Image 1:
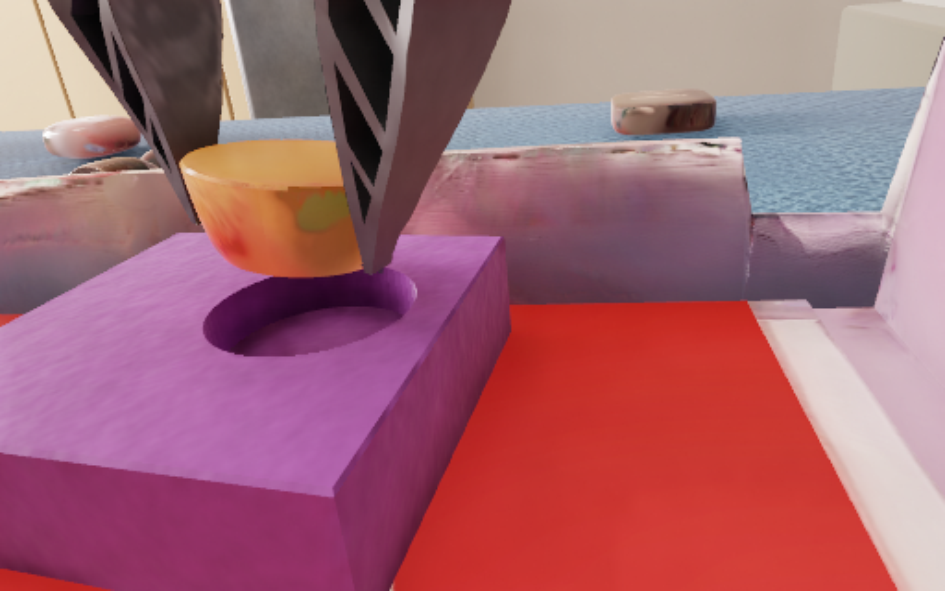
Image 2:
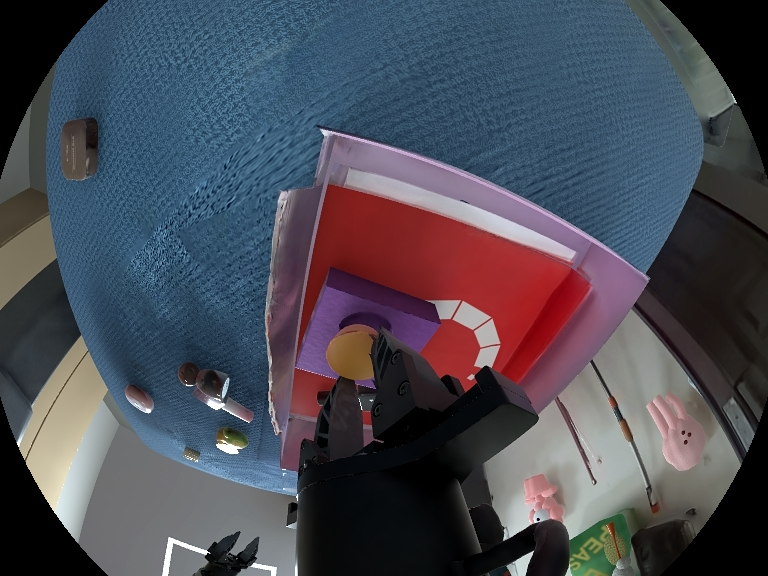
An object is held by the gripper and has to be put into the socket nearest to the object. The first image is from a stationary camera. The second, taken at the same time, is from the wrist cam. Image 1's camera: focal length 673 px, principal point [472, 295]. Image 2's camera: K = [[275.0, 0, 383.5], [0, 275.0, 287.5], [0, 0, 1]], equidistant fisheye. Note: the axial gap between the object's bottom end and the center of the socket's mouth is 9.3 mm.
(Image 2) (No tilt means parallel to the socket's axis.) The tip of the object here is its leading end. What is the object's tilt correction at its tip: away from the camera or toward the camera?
The tip needs 9.2° toward the camera.

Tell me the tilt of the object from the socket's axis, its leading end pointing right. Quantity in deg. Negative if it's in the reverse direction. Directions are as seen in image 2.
1.2
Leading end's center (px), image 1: [305, 249]
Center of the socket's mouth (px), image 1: [312, 304]
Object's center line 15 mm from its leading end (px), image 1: [302, 168]
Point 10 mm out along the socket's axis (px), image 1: [301, 253]
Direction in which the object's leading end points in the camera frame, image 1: [-0.07, 0.92, 0.38]
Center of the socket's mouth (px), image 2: [365, 333]
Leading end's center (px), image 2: [358, 342]
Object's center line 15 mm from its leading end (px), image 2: [357, 356]
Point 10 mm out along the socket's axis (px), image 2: [365, 343]
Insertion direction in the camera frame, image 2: [-0.05, -0.55, 0.83]
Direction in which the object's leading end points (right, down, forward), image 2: [-0.04, -0.41, 0.91]
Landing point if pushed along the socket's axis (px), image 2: [358, 333]
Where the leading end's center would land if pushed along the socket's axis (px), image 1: [314, 294]

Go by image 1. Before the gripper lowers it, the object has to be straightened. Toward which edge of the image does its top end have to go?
Left

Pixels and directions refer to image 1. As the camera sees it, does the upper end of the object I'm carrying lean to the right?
Yes
